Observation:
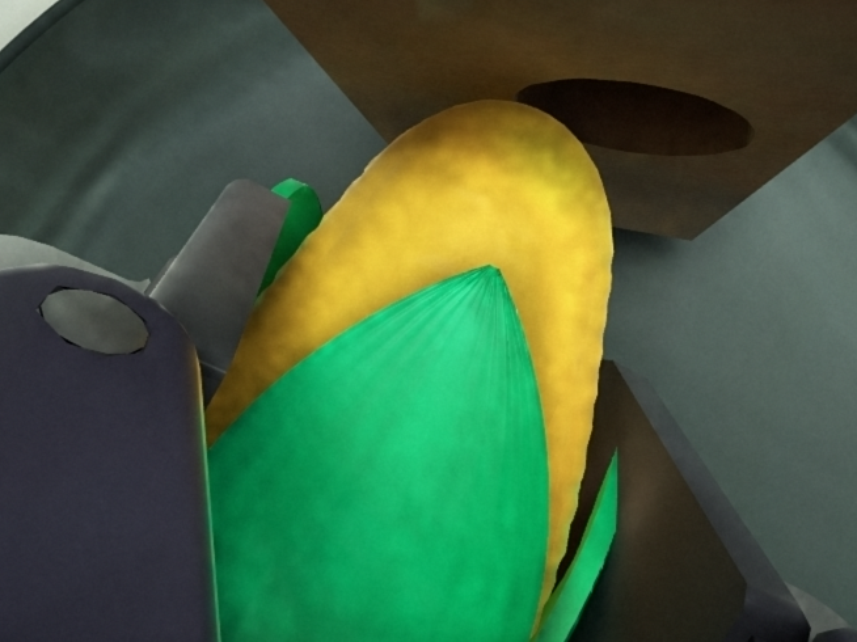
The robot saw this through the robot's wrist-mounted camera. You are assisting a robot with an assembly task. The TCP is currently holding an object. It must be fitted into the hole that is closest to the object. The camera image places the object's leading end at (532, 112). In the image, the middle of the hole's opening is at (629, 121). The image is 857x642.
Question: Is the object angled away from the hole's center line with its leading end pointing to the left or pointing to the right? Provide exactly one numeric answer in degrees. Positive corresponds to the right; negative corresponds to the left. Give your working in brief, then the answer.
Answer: Leading end at (532, 112)
50 mm back along its center line: (346, 566)
If it were straight, that would be at (442, 593)
The difference has a component of 97.2 px to the left
At about 10.17 px/mm, that's 97.2 / 10.17 = 9.6 mm
Its rear end leans asin(9.6 / 50) = 11° that way, so its leading end points to the right
Answer: 11

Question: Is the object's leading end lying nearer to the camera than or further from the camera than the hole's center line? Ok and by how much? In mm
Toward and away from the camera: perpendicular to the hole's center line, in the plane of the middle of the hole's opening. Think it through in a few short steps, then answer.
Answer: Leading end at (532, 112), hole at (629, 121)
Gap along the axis ≈ 1.3 mm
Pushed straight in, it lands at (534, 100)
Its miss has a component of 5.5 px nearer to the camera
Scale that way ≈ 2.53 px/mm
Offset = 5.5 / 2.53 = 2.2 mm
Answer: Nearer, 2.2 mm

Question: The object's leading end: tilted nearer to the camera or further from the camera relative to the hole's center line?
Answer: Further

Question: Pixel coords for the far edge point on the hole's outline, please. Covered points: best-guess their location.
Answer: (617, 150)

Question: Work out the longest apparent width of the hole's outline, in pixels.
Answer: 244 px

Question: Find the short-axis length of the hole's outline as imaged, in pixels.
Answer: 70 px

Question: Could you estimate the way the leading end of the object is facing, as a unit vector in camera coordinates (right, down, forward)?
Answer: [0.38, -0.89, 0.25]

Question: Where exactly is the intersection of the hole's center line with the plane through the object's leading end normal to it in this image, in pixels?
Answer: (627, 133)

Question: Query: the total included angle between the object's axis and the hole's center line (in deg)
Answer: 11°
